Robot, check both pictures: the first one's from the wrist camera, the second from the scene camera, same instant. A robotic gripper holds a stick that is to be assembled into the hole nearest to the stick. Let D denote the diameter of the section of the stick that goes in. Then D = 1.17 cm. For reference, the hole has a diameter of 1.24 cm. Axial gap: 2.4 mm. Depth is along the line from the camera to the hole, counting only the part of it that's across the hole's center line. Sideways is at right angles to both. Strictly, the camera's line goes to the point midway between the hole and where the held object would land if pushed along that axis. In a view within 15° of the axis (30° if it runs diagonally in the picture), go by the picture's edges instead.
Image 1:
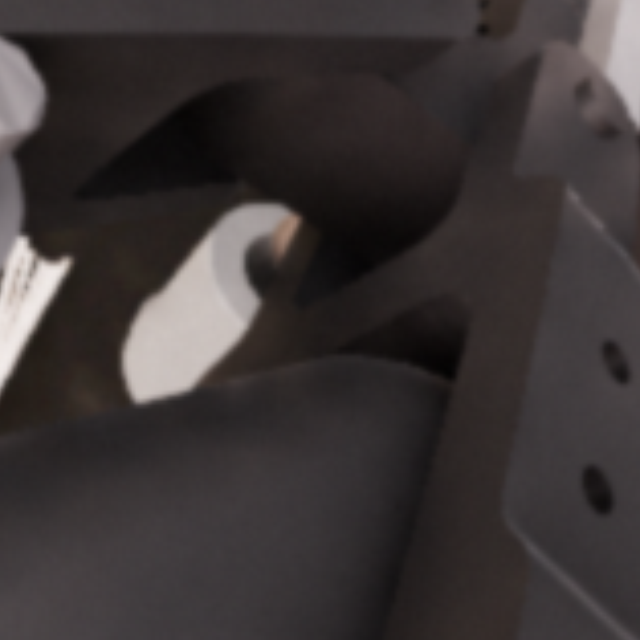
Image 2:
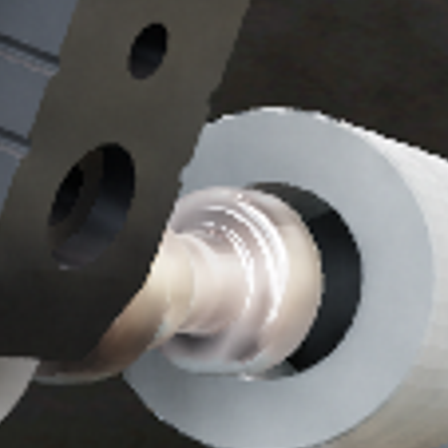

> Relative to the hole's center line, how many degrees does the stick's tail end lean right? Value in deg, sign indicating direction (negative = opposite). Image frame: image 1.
12

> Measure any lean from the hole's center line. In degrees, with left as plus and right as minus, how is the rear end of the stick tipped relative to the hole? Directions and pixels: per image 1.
-12°

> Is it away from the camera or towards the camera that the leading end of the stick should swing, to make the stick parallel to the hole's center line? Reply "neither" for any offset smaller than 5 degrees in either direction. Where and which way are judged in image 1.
Away
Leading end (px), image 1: [299, 265]
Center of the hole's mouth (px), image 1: [288, 275]
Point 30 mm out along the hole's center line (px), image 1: [420, 134]
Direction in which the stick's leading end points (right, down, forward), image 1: [-0.75, 0.46, 0.48]
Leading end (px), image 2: [251, 281]
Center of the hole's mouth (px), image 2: [266, 281]
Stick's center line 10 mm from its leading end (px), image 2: [159, 283]
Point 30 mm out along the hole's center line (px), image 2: [108, 250]
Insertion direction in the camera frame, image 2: [0.08, 0.13, 0.99]
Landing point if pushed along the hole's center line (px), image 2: [262, 283]
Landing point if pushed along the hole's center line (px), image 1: [290, 275]
